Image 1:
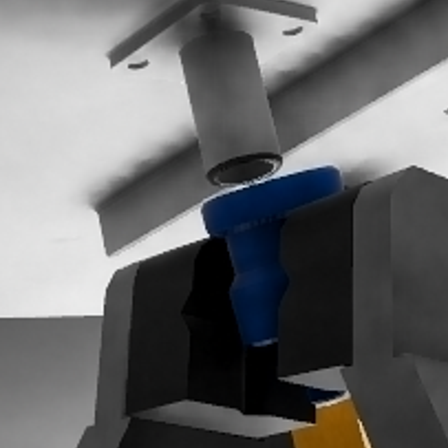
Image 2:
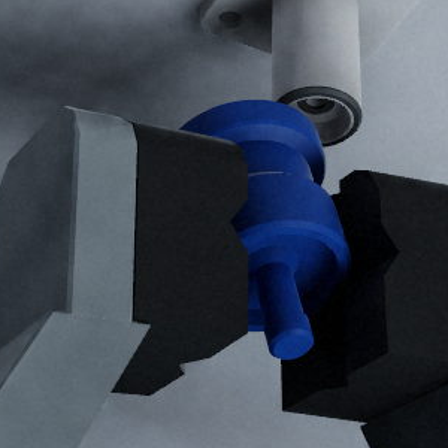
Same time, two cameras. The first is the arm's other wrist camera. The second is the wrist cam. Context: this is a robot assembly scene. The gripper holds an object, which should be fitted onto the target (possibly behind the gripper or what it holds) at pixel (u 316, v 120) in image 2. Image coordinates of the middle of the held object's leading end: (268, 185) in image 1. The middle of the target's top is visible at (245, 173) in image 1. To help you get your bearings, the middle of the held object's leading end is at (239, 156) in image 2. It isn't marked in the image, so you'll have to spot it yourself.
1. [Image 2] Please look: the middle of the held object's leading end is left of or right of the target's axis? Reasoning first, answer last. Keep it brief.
Leading end at (239, 156), target at (316, 120)
Gap along the axis ≈ 4.0 mm
Pushed straight on, it lands at (240, 122)
Its miss has a component of 75.5 px left
Scale that way ≈ 11.02 px/mm
Offset = 75.5 / 11.02 = 6.9 mm
So: Left
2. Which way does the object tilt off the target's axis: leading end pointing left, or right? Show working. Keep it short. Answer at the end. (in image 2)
Leading end at (239, 156)
20 mm back along its center line: (286, 326)
If it were straight, that would be at (233, 349)
The difference has a component of 52.8 px right
At about 12.46 px/mm, that's 52.8 / 12.46 = 4.2 mm
Its back end leans asin(4.2 / 20) = 12° that way, so its leading end points left
So: Left
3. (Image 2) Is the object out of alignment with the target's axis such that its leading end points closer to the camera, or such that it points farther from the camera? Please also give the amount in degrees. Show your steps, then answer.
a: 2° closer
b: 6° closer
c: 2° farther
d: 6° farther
If it were straight, the object would be seen about 51° from end-on
It's seen about 45° from end-on
Its back end leans 51 - 45 = 6° closer to the camera, so its leading end points farther from the camera
So: d
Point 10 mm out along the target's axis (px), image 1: (266, 261)
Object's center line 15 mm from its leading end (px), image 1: (309, 329)
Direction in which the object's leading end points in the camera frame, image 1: [-0.28, -0.95, 0.13]
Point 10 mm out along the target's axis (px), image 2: (317, 208)
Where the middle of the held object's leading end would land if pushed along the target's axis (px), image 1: (259, 148)
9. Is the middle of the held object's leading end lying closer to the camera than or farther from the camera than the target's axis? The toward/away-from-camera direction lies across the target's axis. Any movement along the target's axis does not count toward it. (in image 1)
Closer
